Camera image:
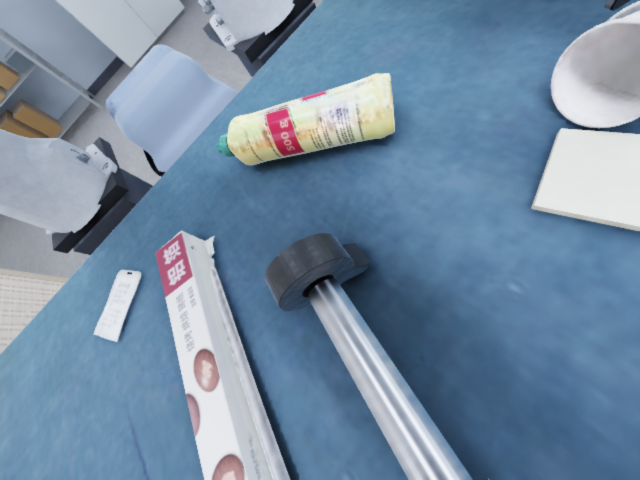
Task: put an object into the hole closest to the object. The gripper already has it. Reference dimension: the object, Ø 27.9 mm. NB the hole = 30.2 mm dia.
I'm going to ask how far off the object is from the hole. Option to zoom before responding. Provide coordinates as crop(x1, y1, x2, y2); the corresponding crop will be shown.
crop(240, 270, 400, 430)
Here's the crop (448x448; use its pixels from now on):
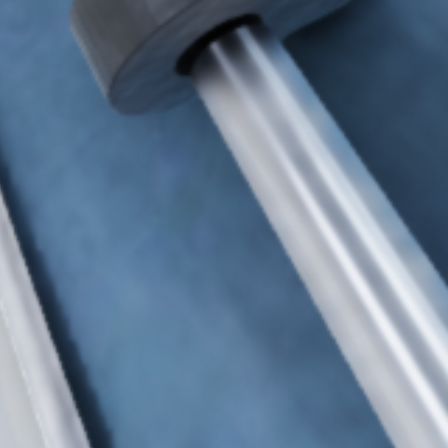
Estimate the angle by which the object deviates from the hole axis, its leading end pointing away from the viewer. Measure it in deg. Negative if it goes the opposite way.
8
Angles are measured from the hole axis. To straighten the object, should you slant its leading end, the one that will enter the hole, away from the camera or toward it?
toward
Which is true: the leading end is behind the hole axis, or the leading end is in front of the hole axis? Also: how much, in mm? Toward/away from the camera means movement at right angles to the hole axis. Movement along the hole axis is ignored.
Can't tell exactly from this view: somewhere between 4.0 mm in front and 7.0 mm behind. A closer look or another angle would help.
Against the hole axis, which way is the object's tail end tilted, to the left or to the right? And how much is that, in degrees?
Left, 1 deg
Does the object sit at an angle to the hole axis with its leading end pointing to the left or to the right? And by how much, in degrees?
Right, 1 deg
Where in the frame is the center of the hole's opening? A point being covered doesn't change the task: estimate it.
(219, 45)
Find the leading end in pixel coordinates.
(232, 55)
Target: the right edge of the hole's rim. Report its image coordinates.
(262, 18)
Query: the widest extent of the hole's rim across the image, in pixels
102 px
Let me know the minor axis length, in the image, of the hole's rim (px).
35 px
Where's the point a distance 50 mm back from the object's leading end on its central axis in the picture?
(326, 208)
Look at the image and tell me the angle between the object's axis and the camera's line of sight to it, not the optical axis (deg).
63 deg
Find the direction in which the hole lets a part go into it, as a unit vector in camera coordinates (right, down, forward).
[-0.51, -0.72, 0.48]
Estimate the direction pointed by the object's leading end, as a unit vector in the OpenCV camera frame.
[-0.47, -0.65, 0.60]
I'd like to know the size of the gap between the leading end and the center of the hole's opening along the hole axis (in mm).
3.9 mm
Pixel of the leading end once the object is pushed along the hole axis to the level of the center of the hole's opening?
(226, 44)
